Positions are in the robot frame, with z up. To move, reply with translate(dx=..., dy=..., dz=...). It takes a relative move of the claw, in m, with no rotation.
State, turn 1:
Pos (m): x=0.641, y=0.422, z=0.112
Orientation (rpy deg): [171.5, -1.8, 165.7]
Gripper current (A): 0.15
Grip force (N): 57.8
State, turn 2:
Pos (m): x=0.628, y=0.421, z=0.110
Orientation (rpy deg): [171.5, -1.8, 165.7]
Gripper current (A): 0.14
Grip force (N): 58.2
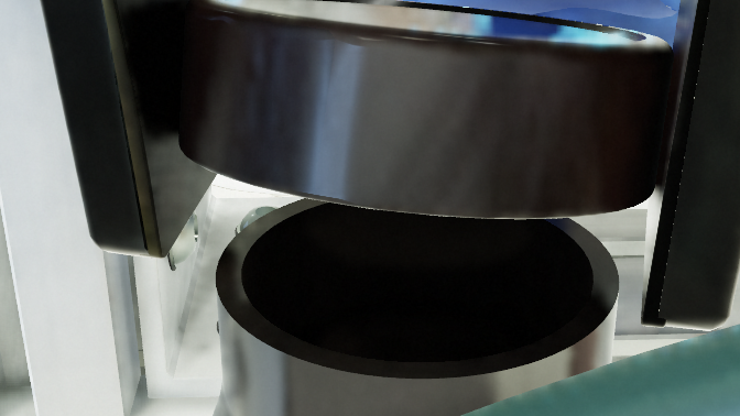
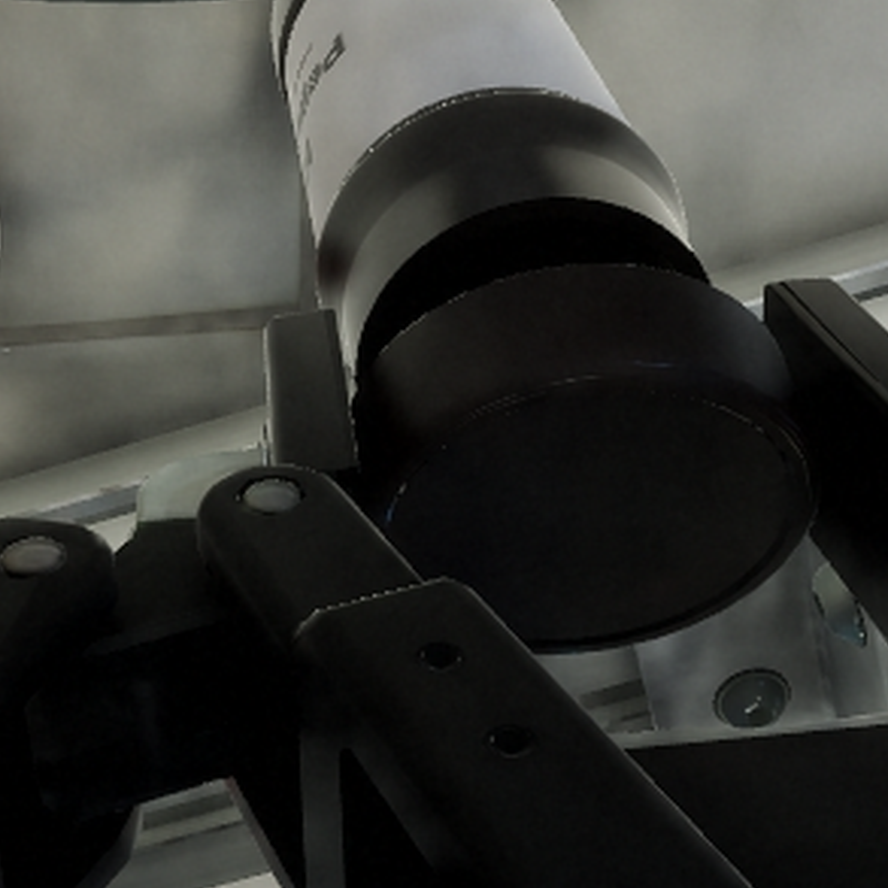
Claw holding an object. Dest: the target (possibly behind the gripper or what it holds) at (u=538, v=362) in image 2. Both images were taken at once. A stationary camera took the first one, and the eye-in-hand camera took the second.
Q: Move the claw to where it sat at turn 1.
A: translate(dx=0.013, dy=0.001, dz=0.002)
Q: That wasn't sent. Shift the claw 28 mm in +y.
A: translate(dx=0.000, dy=0.028, dz=0.000)
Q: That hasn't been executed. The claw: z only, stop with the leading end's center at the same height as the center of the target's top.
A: translate(dx=0.000, dy=0.000, dz=-0.011)
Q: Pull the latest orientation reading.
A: [171.5, -1.8, 165.7]
